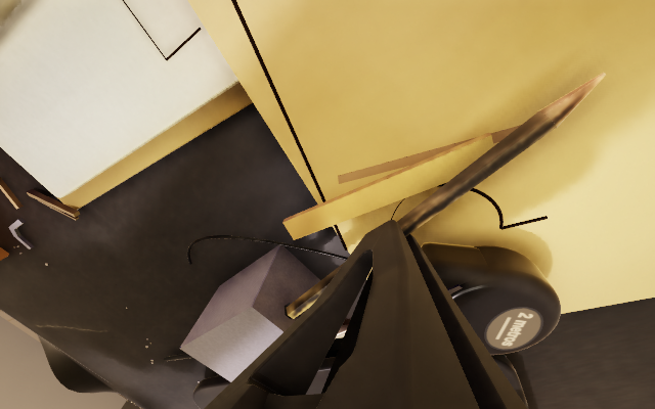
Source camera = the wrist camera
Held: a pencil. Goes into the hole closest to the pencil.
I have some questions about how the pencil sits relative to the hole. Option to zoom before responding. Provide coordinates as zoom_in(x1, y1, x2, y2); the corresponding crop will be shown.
zoom_in(250, 260, 360, 370)
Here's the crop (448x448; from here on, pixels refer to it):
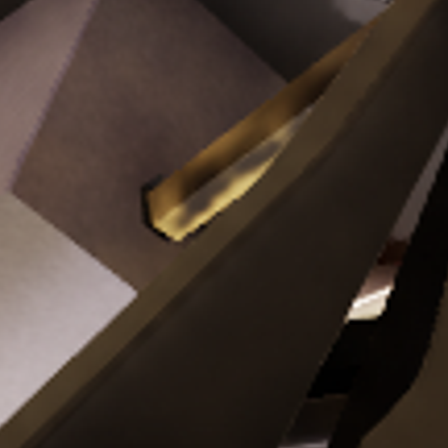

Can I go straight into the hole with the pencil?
Not yet. Swing the pencil's tail end 7° toward the bottom of the picture and 3° further from the camera, pivoting on its leading end. Shift the pencil 0.7 mm toward the top of the picture and 0.8 mm further from the camera. Then push it straight in.

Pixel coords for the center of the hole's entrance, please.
(163, 207)

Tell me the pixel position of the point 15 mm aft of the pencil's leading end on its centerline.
(251, 150)

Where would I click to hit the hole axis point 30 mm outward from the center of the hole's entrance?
(354, 109)

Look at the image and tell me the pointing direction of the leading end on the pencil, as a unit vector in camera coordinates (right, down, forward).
[-0.65, 0.62, 0.44]

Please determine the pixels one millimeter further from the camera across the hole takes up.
5.9

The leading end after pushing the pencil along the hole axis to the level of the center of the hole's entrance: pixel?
(161, 215)

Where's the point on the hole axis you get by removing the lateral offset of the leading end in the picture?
(173, 203)
